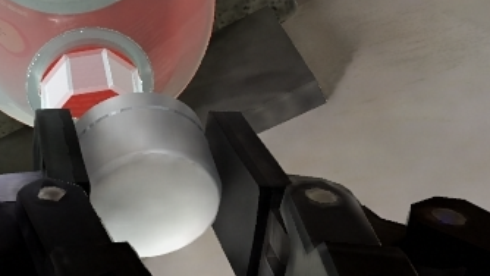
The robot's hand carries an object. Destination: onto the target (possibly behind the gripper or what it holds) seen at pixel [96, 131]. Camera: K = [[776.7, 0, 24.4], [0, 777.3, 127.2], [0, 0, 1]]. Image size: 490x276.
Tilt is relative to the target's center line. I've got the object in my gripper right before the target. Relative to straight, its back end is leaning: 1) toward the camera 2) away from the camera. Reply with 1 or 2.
2
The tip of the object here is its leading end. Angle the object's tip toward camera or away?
away
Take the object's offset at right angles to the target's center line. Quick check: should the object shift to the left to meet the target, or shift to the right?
It should shift to the left.
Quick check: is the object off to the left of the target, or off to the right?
It's off to the right.
